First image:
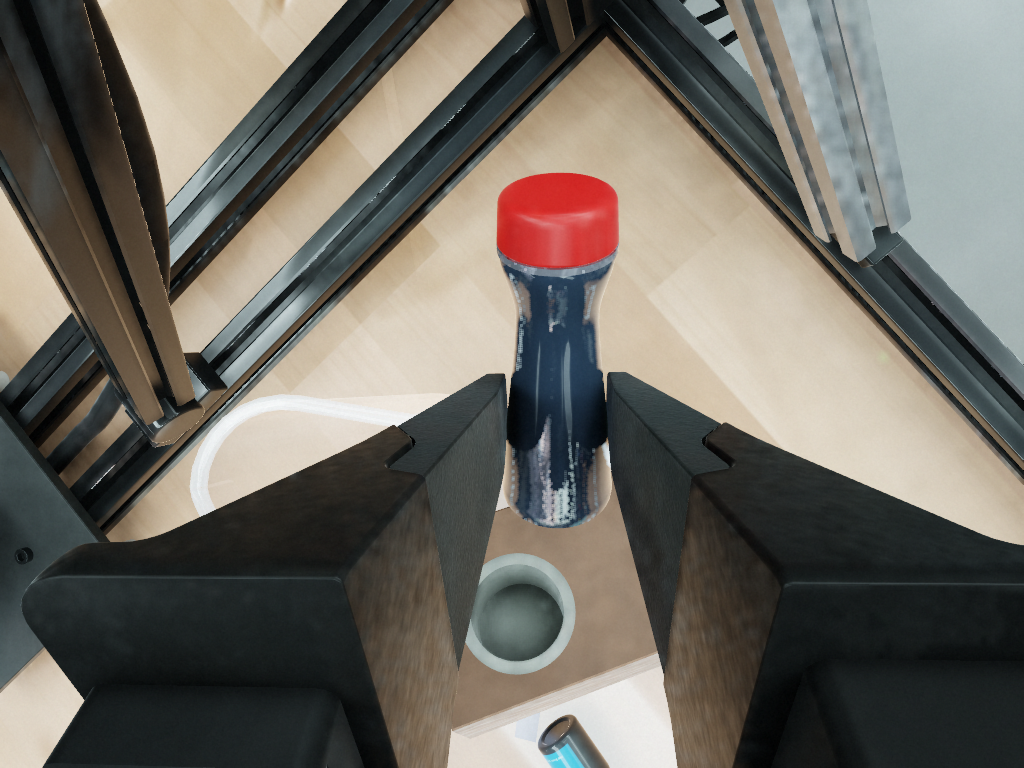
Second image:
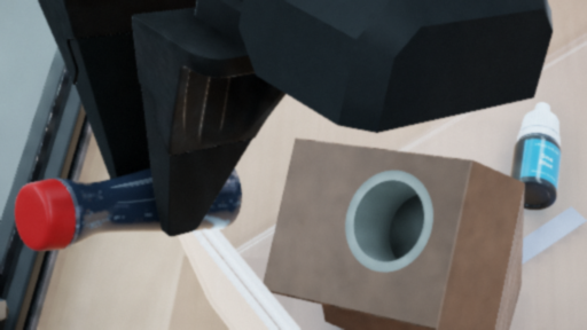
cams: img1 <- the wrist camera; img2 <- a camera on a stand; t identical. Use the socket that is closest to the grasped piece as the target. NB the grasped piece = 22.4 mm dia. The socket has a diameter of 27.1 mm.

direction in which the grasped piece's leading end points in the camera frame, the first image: [0.04, 0.79, 0.61]
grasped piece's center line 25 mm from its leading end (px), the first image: (556, 393)
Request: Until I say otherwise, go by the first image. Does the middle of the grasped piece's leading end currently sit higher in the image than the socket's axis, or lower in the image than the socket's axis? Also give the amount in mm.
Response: 10 mm higher
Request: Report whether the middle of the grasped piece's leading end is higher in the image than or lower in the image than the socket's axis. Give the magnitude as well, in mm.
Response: 10 mm higher
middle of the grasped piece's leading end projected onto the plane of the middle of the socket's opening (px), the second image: (346, 229)
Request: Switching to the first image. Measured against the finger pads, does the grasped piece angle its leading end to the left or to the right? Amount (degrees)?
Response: 0.8° left
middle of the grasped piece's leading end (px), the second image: (218, 190)
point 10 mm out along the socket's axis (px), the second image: (371, 215)
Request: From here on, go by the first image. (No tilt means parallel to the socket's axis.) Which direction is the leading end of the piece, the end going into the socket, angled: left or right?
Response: left
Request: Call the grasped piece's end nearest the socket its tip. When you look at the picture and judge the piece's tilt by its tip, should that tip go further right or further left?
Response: The tip should go further right.
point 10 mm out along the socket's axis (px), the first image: (514, 602)
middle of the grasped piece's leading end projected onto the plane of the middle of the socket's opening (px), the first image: (560, 576)
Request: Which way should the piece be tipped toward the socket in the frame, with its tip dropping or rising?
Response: rising
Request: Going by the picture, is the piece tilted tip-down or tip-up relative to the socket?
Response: tip-down
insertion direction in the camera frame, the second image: [0.59, 0.21, 0.78]
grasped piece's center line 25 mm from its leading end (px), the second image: (149, 200)
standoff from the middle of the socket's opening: 67 mm
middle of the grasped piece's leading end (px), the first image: (556, 487)
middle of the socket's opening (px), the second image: (388, 220)
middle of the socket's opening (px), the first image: (516, 610)
